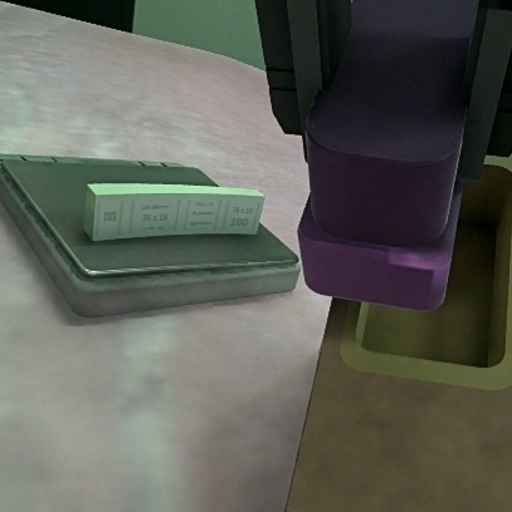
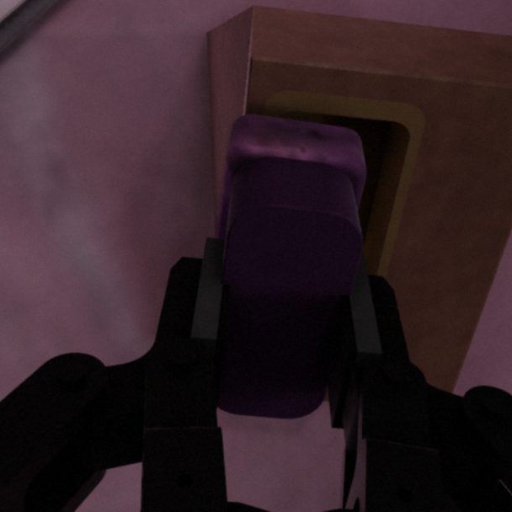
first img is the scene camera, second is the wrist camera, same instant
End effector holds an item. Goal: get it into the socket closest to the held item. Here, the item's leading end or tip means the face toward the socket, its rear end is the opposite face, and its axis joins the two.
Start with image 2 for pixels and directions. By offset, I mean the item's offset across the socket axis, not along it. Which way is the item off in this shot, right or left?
It's off to the left.
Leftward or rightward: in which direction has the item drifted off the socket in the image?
Leftward
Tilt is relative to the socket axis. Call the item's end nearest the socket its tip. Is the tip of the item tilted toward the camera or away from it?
away
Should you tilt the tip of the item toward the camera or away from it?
toward
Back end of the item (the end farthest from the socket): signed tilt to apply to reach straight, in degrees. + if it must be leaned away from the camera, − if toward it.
3°
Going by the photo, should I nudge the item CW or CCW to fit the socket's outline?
Nudge it 2° CCW.
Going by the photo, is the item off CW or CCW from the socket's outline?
It's off 2° CW.
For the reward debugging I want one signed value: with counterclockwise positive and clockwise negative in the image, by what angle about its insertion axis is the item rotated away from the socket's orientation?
-2°
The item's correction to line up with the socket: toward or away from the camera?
Away
